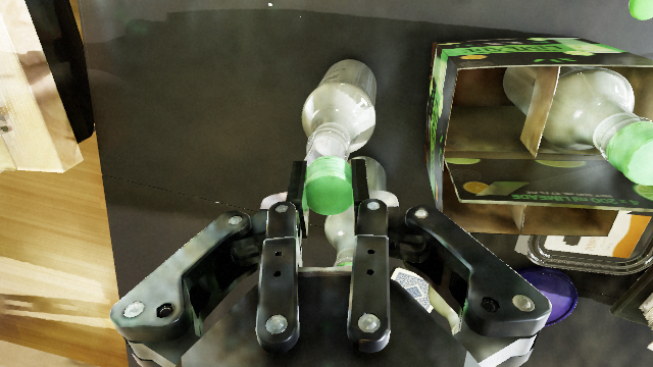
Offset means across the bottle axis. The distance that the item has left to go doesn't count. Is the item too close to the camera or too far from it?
Too far

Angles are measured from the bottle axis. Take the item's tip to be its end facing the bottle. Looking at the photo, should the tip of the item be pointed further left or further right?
It should be pointed further right.

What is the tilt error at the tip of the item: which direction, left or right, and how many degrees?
Left, 9°

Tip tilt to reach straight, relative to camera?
6° away from the camera.

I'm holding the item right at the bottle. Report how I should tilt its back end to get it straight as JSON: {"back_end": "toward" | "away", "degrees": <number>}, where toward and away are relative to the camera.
{"back_end": "toward", "degrees": 6}

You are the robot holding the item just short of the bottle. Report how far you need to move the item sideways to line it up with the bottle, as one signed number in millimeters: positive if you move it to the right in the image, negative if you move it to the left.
-5.0 mm
